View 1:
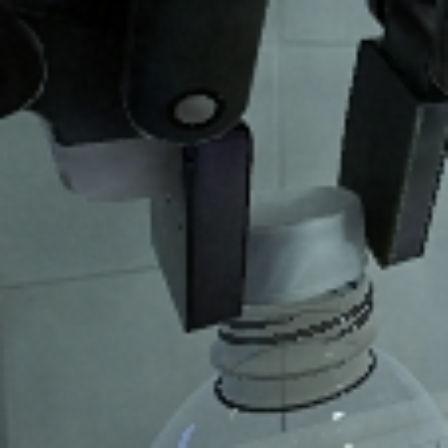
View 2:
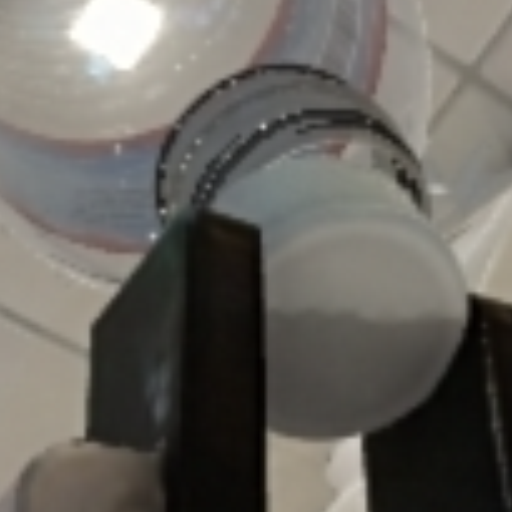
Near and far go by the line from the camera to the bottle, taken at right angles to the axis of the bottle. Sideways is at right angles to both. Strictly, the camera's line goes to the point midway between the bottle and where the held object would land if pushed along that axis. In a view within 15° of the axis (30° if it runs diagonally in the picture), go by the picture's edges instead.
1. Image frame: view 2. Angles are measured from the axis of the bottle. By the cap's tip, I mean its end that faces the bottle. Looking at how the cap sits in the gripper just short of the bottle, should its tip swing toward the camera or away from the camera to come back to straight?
Its tip should swing 4° toward the camera.
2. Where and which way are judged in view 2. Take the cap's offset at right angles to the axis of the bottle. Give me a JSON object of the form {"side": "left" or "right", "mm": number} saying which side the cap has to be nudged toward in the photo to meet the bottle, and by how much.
{"side": "right", "mm": 4}
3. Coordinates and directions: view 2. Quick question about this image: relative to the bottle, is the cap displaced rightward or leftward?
It's displaced leftward.
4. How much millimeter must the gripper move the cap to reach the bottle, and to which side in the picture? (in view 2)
4 mm to the right
